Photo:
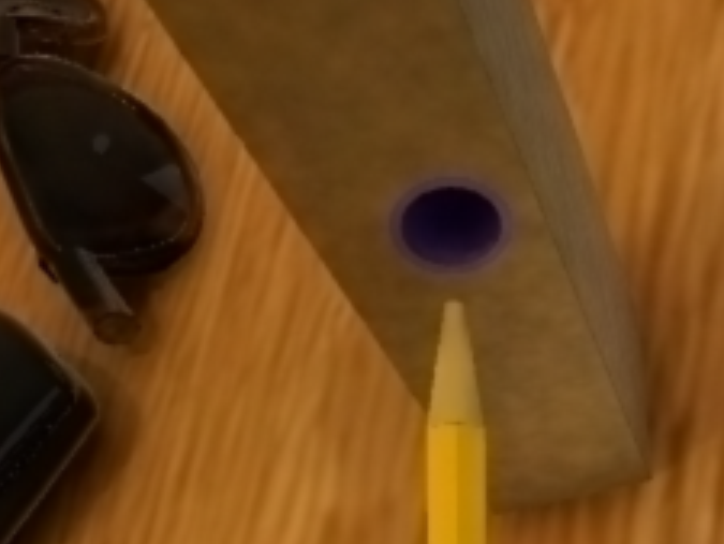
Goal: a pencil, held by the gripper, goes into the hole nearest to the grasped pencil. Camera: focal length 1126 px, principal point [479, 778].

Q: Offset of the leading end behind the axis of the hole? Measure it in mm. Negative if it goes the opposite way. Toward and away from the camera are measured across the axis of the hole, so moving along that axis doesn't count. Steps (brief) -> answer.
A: Leading end at [454, 303], hole at [451, 228]
Gap along the axis ≈ 12.9 mm
Pushed straight in, it lands at [452, 216]
Its miss has a component of 11.9 px toward the viewer
Scale that way ≈ 6.53 px/mm
Offset = 11.9 / 6.53 = 1.8 mm
Final answer: -1.8

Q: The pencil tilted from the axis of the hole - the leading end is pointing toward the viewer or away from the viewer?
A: toward
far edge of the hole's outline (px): [451, 266]
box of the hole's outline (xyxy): [400, 186, 501, 266]
